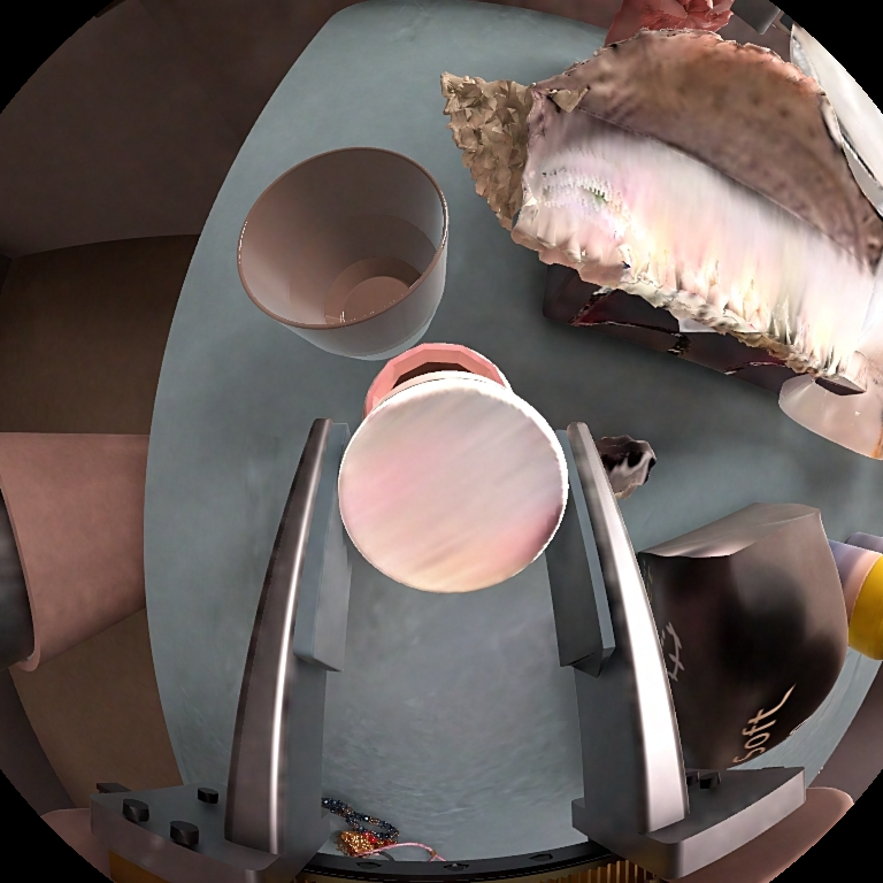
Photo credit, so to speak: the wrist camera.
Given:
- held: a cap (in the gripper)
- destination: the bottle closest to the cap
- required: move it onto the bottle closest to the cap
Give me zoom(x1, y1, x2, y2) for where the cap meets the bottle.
zoom(240, 250, 690, 700)
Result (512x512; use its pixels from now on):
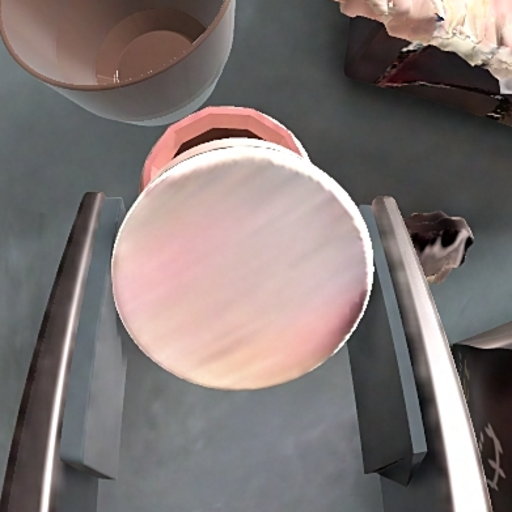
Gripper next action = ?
Tilt the cap's tail end 3° left and 16° up in the image, pivoting on its lower end. Shift the cap 2.2 mm left and 11.2 mm up in the image. Then guide it straight on.
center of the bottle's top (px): (226, 188)
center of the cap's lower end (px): (238, 245)
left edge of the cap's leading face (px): (131, 246)
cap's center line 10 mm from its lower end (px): (241, 264)
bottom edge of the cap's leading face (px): (236, 337)
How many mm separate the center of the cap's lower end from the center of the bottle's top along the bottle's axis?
Hard to tell when looking along the axis: probably 5 to 16 mm. A look from the side would help.
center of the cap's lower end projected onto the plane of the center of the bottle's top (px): (237, 243)
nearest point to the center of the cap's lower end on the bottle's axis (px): (226, 186)
